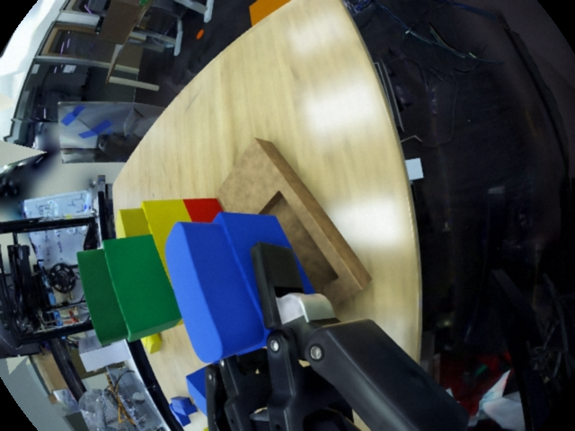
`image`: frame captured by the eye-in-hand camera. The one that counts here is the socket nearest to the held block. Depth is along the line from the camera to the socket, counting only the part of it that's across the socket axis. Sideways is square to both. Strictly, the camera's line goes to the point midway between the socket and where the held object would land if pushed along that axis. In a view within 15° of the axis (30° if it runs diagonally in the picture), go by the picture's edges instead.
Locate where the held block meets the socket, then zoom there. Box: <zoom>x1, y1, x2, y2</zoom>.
<zoom>160, 110, 410, 360</zoom>
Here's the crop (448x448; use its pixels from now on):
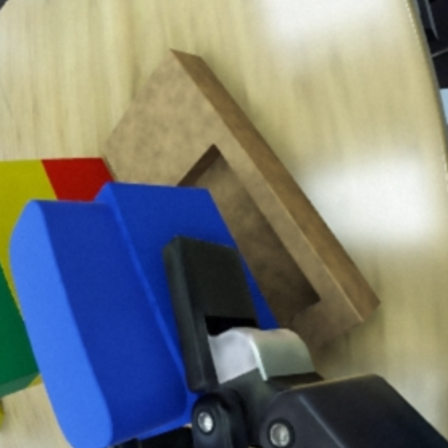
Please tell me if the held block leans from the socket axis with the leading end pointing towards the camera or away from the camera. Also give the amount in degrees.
1° towards
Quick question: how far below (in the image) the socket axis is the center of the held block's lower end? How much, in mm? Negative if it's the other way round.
+14.3
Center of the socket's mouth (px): (234,244)
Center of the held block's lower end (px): (218,296)
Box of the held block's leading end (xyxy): [156, 187, 301, 399]
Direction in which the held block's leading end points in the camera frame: [0.65, 0.05, 0.76]
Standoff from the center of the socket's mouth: 15.5 mm
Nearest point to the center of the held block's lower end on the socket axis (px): (205,253)
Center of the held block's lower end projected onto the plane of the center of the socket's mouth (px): (246,284)
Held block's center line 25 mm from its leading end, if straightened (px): (162,320)
